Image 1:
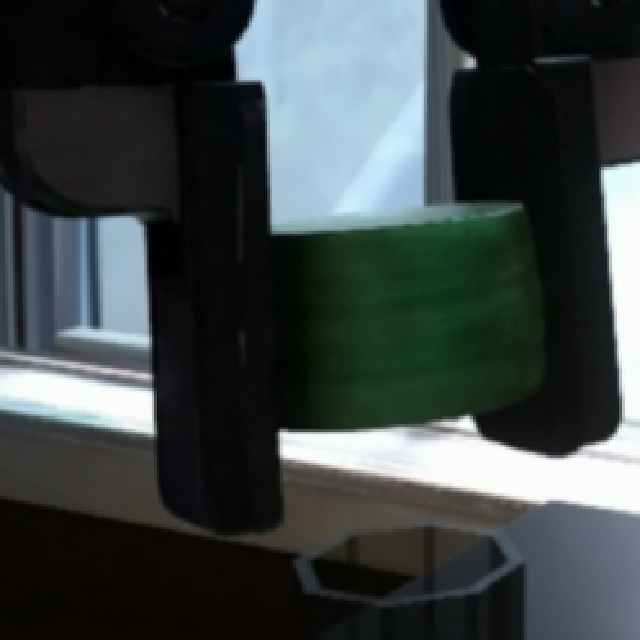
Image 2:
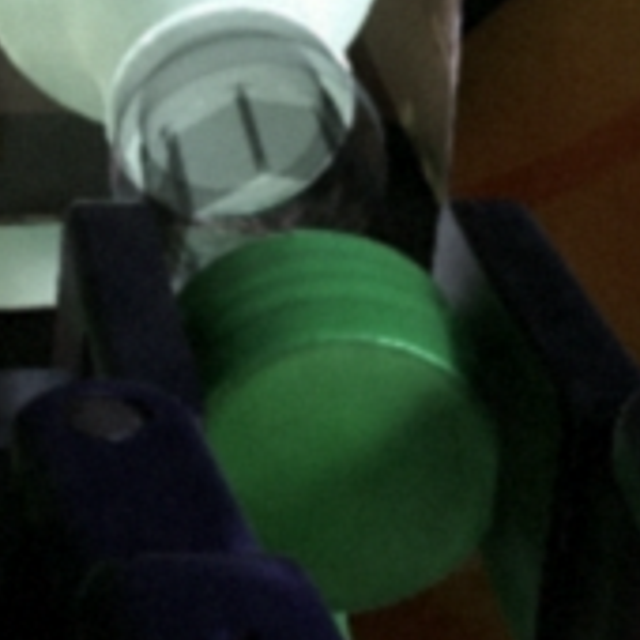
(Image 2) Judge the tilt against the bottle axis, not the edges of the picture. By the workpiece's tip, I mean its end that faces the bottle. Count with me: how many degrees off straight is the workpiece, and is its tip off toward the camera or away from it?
8 degrees, away from the camera.
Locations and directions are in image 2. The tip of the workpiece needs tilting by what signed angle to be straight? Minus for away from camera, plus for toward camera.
+8°
